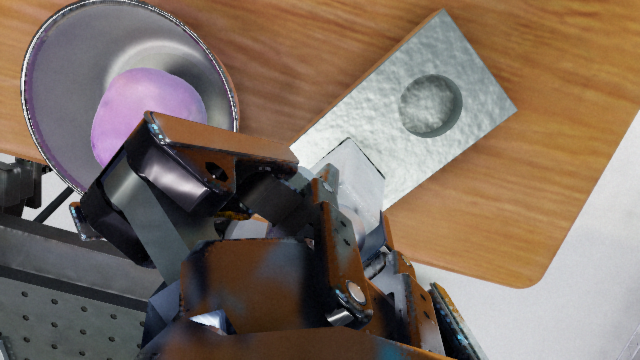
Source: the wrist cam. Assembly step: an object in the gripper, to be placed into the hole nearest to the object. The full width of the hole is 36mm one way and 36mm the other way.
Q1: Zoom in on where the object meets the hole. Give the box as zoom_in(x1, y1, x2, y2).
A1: zoom_in(280, 100, 450, 270)
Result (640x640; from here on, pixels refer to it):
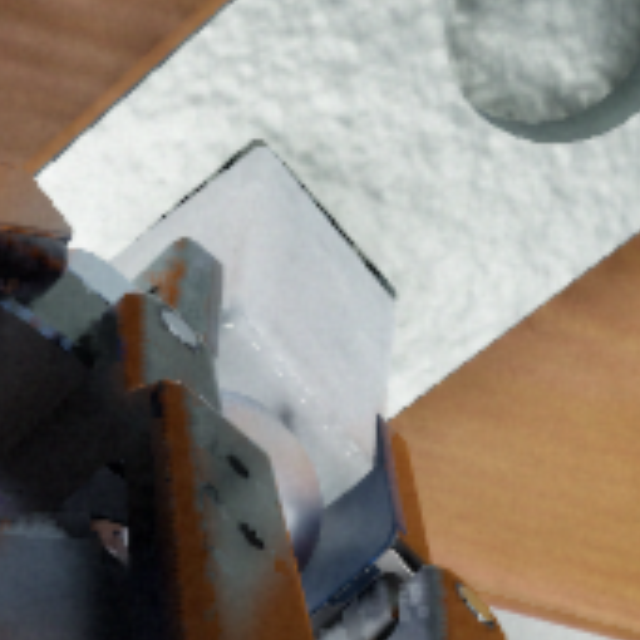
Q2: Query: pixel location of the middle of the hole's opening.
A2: [246, 287]
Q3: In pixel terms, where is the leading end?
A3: [246, 289]
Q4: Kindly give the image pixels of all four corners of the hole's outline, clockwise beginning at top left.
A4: [91, 276], [258, 133], [402, 297], [234, 428]
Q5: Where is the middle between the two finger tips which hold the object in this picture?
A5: [239, 390]
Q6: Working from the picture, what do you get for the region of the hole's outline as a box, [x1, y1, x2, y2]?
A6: [91, 133, 402, 428]
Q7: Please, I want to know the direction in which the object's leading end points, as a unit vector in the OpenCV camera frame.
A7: [0.13, -0.37, 0.92]
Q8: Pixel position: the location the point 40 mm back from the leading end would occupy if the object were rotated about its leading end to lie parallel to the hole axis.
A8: [250, 386]
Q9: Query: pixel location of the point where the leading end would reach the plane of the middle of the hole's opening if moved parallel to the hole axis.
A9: [246, 282]
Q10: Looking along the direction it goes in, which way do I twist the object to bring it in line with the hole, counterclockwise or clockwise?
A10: Twist it 2.1° counterclockwise.
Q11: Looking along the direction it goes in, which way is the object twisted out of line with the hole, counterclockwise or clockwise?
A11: It's twisted 2.1° clockwise out of line.
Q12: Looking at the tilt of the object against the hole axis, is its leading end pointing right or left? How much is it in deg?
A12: right, 4.5°
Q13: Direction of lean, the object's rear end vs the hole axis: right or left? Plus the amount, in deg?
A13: left, 4.5°
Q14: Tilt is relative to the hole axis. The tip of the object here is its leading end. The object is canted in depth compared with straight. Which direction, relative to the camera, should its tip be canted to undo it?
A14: Away from the camera
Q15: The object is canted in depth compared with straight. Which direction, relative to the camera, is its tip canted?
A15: Toward the camera
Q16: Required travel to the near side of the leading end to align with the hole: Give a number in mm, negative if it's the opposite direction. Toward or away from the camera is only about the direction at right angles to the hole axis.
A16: -0.8
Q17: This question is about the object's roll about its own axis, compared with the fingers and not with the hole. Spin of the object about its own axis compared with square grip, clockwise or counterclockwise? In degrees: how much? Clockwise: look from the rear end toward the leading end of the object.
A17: clockwise, 6.6°
